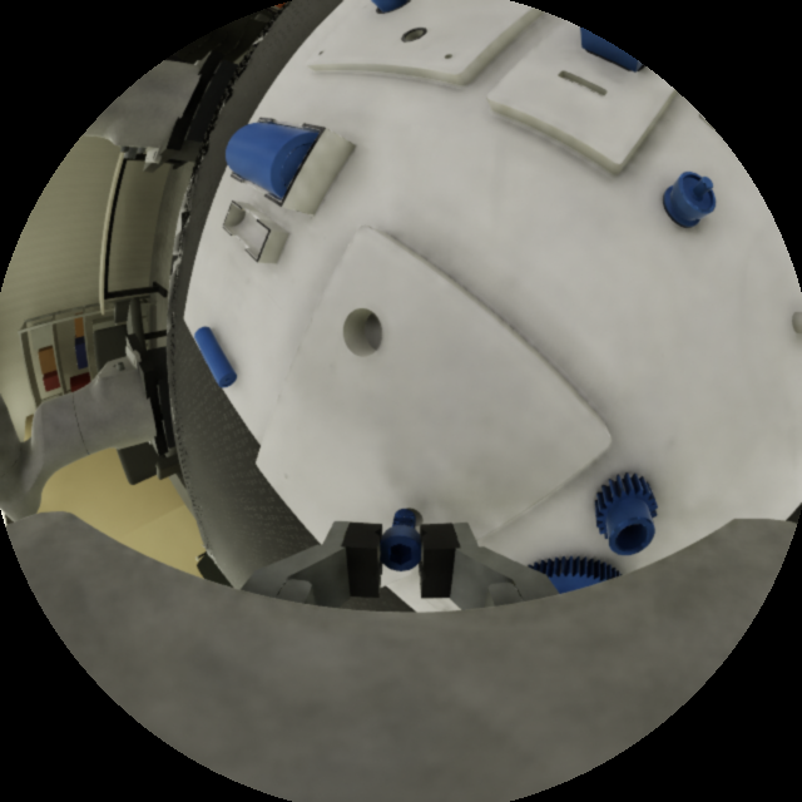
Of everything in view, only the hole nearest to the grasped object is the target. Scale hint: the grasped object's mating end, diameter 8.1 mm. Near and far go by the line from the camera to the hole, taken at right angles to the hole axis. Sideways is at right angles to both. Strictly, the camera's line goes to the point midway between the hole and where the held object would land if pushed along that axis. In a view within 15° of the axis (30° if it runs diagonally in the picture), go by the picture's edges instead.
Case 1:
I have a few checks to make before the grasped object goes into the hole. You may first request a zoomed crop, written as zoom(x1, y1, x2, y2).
zoom(310, 460, 440, 590)
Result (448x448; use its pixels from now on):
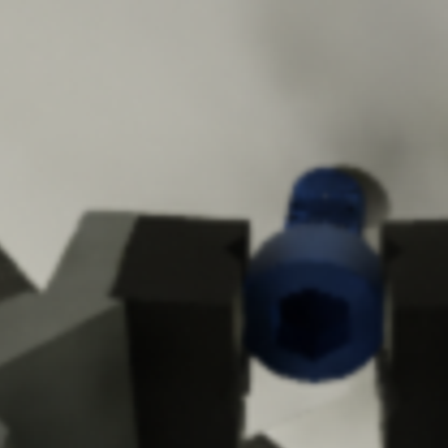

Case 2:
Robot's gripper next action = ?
Tilt the grasped object's rear end 13° left and 28° farther from the camera, pivoting on its leading end. Move the grasped object 2.2 mm right and 3.1 mm farther from the camera. Then guide it straight in.
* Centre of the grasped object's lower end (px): (328, 199)
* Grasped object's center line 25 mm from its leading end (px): (313, 307)
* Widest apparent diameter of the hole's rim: 76 px
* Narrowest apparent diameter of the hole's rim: 52 px
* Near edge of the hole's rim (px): (371, 177)
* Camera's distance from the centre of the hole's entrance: 11.7 cm
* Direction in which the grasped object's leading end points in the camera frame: [0.06, 0.01, 1.00]
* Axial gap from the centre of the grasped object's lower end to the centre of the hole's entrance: 5.4 mm
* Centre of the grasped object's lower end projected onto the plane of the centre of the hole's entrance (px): (350, 172)
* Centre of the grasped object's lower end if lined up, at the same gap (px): (331, 225)
